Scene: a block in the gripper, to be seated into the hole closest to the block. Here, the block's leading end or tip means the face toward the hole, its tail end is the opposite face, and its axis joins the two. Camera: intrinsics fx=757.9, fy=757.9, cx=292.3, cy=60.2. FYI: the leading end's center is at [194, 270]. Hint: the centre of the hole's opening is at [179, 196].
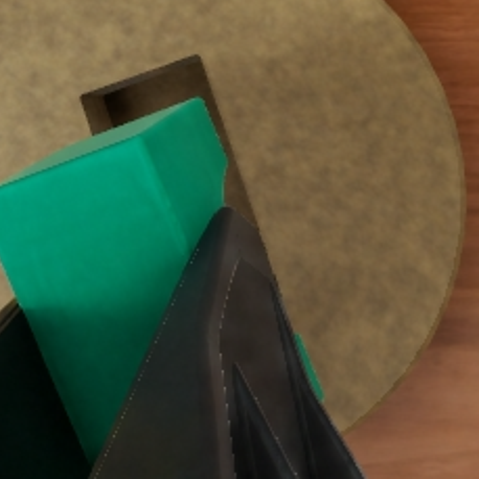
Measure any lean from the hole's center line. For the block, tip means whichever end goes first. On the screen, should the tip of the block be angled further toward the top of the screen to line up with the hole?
No
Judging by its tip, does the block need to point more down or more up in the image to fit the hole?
down
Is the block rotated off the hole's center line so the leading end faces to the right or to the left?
right
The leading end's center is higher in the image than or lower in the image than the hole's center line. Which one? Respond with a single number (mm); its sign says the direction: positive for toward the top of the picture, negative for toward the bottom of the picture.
-8
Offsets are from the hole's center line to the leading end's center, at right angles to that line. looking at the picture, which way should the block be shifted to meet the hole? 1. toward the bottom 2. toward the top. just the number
2
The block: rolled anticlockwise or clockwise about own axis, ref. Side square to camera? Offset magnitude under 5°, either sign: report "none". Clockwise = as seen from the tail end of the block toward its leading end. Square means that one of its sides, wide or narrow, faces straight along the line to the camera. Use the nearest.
clockwise
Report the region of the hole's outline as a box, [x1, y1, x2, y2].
[78, 52, 283, 342]
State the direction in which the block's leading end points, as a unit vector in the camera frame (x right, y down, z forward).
[0.18, -0.15, 0.97]
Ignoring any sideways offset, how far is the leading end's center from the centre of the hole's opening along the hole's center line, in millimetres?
Can't tell exactly when looking along the axis: about 36 to 56 mm. A look from the side would help.
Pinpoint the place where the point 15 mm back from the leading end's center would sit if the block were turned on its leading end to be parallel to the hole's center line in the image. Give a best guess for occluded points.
[175, 292]
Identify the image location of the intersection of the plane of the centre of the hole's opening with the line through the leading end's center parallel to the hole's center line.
[228, 230]
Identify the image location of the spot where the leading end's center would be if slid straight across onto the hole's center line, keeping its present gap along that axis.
[131, 227]
